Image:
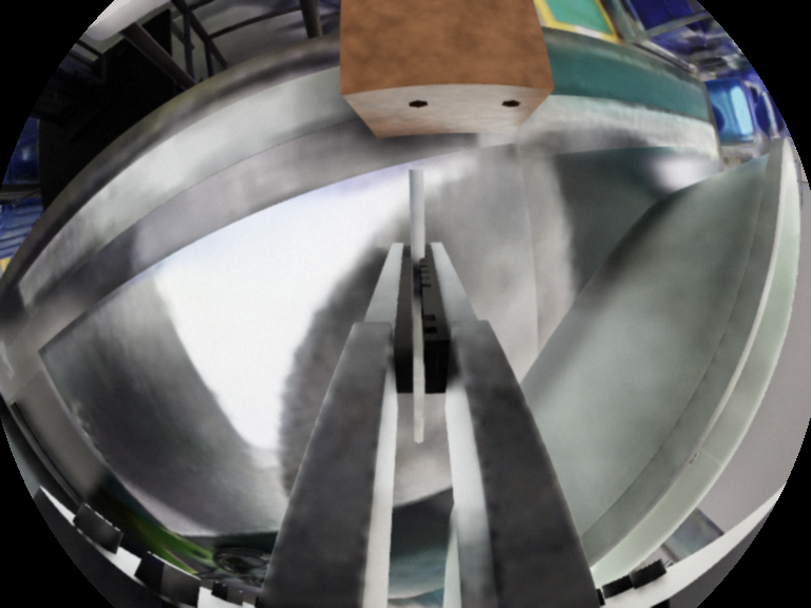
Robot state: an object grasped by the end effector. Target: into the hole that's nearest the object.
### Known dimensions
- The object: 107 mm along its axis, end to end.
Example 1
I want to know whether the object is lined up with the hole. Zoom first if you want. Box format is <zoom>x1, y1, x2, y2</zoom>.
<zoom>240, 40, 480, 280</zoom>
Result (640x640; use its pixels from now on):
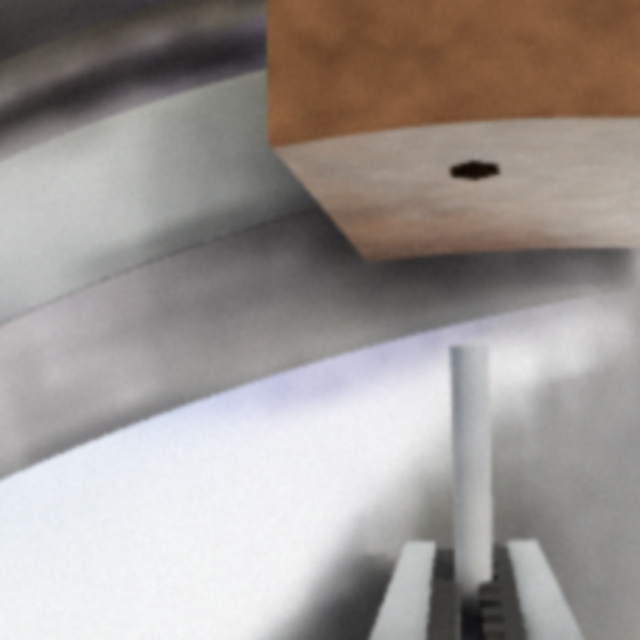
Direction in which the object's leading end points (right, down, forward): [-0.03, -0.89, -0.45]
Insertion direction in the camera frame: [-0.06, -0.96, -0.29]
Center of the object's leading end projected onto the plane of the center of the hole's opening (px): [458, 178]
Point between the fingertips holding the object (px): [471, 590]
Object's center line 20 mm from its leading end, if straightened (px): [480, 542]
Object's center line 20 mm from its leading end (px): [473, 536]
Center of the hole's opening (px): [474, 170]
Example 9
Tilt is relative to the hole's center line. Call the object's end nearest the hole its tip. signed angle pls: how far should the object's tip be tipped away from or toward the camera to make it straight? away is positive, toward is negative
+10.2°
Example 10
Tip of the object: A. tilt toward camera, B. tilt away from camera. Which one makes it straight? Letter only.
B
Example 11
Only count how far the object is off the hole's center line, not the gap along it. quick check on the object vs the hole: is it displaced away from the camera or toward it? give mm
away from the camera, 1.9 mm
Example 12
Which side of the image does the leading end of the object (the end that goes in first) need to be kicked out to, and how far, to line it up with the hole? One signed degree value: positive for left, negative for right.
2.2°
